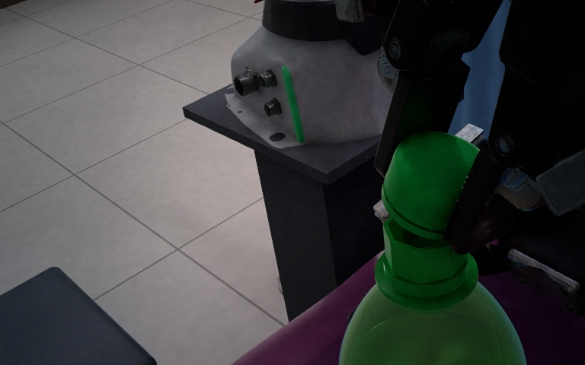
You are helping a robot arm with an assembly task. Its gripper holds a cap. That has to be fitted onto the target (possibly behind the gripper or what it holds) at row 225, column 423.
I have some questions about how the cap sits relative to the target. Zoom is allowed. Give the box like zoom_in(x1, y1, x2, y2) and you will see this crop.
zoom_in(320, 90, 500, 270)
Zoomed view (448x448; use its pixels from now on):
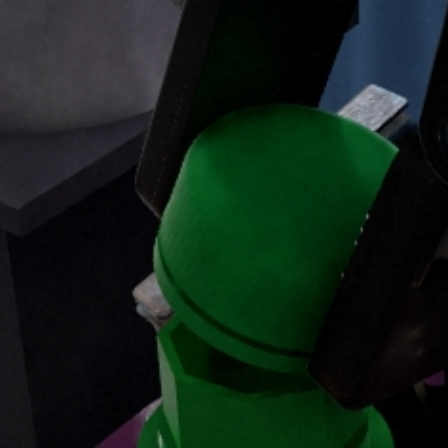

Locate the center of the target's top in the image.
(258, 338)

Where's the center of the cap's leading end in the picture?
(274, 278)

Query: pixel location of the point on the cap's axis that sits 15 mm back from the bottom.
(310, 190)

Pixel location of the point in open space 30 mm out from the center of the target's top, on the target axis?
(247, 125)

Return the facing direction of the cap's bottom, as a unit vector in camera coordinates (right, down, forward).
[-0.14, 0.69, 0.71]

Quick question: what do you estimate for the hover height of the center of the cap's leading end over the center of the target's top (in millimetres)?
7.2 mm

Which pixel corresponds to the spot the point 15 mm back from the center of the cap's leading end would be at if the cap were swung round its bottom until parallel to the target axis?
(269, 172)

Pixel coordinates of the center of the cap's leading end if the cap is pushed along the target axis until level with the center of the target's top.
(276, 326)

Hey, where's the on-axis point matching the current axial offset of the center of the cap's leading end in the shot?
(255, 290)

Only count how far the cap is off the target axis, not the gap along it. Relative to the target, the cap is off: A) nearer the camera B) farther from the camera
B

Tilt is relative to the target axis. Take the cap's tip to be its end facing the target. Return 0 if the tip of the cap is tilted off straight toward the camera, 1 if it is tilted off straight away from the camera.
1

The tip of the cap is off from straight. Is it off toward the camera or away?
away

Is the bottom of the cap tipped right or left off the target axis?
Left

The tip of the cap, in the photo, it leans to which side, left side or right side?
left

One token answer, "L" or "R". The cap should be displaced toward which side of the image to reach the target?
L

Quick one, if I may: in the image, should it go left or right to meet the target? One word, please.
left

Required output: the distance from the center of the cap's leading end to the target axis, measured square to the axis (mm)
3.2 mm

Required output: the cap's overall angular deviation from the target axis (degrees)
21 degrees
